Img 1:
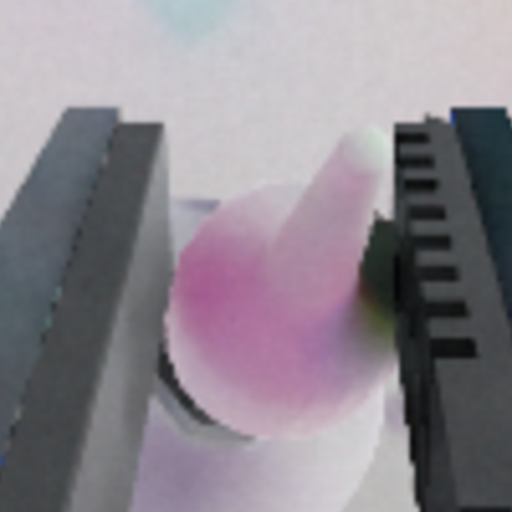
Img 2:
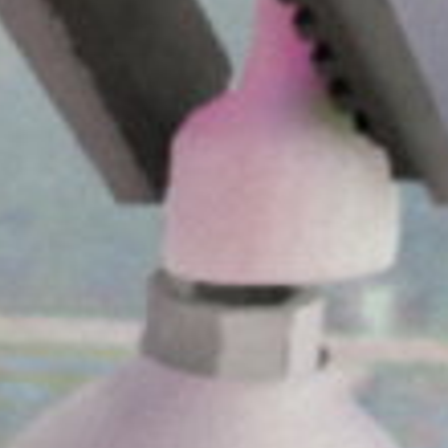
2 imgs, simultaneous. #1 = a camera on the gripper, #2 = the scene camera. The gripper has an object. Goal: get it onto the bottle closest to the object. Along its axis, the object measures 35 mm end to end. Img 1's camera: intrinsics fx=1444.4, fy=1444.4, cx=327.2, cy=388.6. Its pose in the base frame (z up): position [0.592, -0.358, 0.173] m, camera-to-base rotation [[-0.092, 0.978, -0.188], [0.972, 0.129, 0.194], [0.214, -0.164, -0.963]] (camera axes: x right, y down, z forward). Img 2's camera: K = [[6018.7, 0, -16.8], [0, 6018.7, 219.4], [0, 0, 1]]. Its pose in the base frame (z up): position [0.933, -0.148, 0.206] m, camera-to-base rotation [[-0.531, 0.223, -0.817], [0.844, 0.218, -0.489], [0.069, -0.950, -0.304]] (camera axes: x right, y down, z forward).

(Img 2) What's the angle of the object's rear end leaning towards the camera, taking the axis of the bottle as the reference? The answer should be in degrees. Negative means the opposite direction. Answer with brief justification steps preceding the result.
If it were straight, the object would be seen about 72° from end-on
It's seen about 77° from end-on
Its rear end leans 77 - 72 = 5° further from the camera, so its lower end points nearer to the camera
=> -5
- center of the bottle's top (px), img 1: (238, 347)
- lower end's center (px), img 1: (278, 330)
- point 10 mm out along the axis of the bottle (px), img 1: (262, 318)
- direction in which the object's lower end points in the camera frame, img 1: [-0.14, 0.22, 0.96]
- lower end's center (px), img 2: (277, 272)
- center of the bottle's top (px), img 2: (236, 285)
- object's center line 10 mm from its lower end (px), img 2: (283, 137)
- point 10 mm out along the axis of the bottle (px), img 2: (247, 153)
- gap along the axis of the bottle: 1.3 mm
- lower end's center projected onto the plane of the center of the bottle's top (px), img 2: (276, 289)
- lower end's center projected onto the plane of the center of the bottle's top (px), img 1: (274, 334)
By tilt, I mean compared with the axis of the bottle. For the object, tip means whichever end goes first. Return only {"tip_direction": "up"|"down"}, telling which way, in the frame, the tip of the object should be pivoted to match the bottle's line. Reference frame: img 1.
{"tip_direction": "up"}
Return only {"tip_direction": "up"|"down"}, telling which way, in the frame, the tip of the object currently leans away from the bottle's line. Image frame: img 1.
{"tip_direction": "down"}
